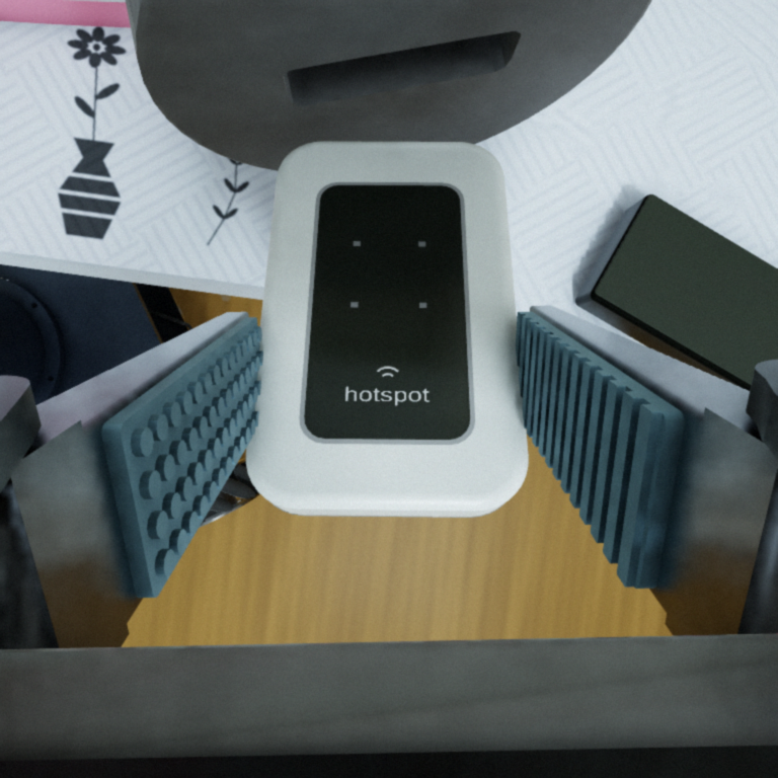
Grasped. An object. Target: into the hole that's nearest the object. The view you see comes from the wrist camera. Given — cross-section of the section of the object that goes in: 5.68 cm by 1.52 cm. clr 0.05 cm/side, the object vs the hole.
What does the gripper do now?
Tilt the object's rear end 8° to the right and 23° further from the camera, pivoting on its leading end. Move the object 6.8 mm to the right and 8.0 mm nearer to the camera. Then push it straight in.

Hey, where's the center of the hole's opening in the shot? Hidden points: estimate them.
[401, 70]

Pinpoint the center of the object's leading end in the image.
[390, 158]

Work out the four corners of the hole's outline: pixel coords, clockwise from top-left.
[280, 71], [524, 28], [506, 70], [291, 108]

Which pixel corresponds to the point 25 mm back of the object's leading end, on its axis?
[389, 236]

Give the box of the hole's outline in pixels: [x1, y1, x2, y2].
[280, 28, 524, 108]

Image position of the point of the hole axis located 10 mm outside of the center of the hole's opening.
[408, 110]

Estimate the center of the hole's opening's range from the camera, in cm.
15.1 cm

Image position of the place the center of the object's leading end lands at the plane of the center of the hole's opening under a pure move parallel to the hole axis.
[378, 94]

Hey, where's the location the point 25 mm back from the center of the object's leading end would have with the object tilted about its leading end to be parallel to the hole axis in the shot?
[408, 251]
